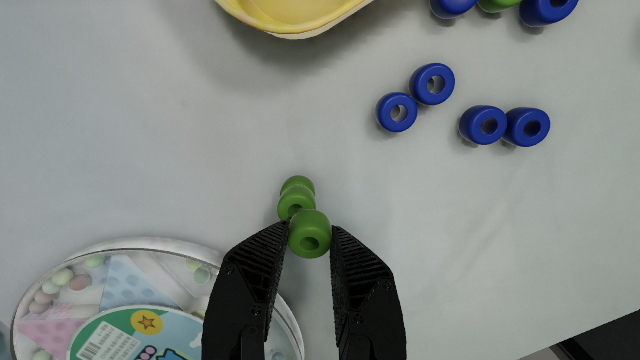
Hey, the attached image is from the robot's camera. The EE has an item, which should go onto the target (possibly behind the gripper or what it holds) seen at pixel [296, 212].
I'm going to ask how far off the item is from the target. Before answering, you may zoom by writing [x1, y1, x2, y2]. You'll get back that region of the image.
[260, 160, 360, 260]
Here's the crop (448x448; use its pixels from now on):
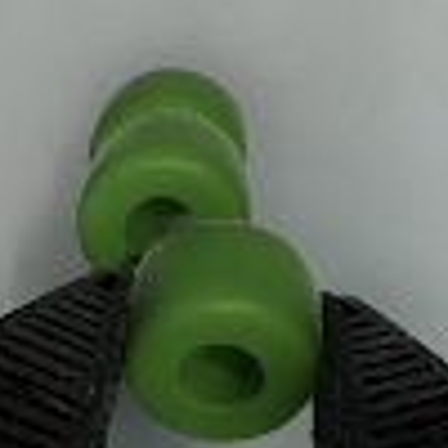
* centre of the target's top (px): [161, 232]
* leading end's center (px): [225, 286]
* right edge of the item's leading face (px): [314, 295]
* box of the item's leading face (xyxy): [136, 214, 314, 352]
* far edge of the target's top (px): [152, 306]
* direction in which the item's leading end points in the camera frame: [0.01, -0.52, 0.85]
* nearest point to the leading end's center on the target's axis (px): [154, 269]
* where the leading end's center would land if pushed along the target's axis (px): [228, 249]
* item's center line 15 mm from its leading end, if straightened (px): [222, 337]

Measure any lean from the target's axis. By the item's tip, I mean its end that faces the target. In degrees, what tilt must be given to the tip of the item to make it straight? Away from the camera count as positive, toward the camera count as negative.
+12.6°

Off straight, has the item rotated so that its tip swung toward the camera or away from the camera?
Toward the camera

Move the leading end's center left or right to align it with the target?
left

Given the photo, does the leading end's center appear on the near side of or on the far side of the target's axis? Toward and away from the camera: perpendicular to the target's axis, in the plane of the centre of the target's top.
far side

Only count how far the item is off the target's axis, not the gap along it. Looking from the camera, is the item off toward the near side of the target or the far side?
Far side
